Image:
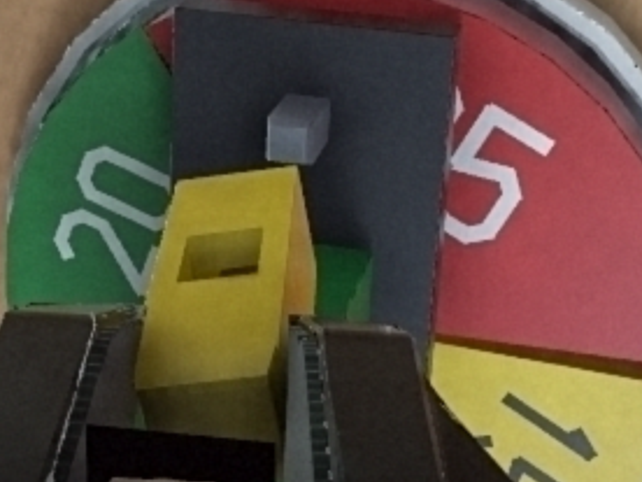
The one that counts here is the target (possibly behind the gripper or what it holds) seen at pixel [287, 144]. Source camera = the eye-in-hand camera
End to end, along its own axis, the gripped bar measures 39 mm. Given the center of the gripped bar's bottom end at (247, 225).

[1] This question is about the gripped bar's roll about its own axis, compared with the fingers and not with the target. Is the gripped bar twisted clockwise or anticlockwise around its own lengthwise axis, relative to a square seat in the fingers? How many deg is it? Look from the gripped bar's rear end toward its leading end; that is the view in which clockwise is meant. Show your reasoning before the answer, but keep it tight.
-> Across its leading end, its midline runs from (188, 232) to (307, 218)
Square in the fingers, that would run from (187, 220) to (308, 230)
So it's rolled about 13° anticlockwise
So: anticlockwise, 13°

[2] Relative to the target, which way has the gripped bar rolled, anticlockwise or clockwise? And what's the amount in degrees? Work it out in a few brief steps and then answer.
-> Across its leading end, its midline runs from (188, 232) to (307, 218)
Matched to the target, that would run from (187, 222) to (308, 228)
So it's rolled about 11° anticlockwise
So: anticlockwise, 11°

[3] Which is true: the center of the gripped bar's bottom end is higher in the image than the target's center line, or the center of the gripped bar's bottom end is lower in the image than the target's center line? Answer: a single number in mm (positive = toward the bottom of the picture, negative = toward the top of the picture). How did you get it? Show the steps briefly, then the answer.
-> Leading end at (247, 225), target at (287, 144)
Gap along the axis ≈ 26.5 mm
Pushed straight on, it lands at (298, 151)
Its miss has a component of 5.9 px toward the bottom of the picture
Scale that way ≈ 7.11 px/mm
Offset = 5.9 / 7.11 = 0.8 mm
So: 0.8

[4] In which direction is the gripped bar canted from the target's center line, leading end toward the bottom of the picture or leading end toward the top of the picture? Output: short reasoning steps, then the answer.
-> Leading end at (247, 225)
30 mm back along its center line: (223, 379)
If it were straight, that would be at (167, 341)
The difference has a component of 34.6 px toward the bottom of the picture
At about 9.39 px/mm, that's 34.6 / 9.39 = 3.7 mm
Its rear end leans asin(3.7 / 30) = 7° that way, so its leading end points toward the top of the picture
So: up

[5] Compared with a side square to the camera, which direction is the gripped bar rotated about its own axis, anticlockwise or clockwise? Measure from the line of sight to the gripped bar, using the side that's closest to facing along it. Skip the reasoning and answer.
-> anticlockwise

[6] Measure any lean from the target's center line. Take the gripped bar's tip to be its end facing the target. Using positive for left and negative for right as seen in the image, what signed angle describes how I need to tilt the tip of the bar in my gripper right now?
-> -10°

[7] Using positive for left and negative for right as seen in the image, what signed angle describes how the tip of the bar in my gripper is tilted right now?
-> 10°
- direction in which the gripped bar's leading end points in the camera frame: [0.05, -0.42, 0.91]
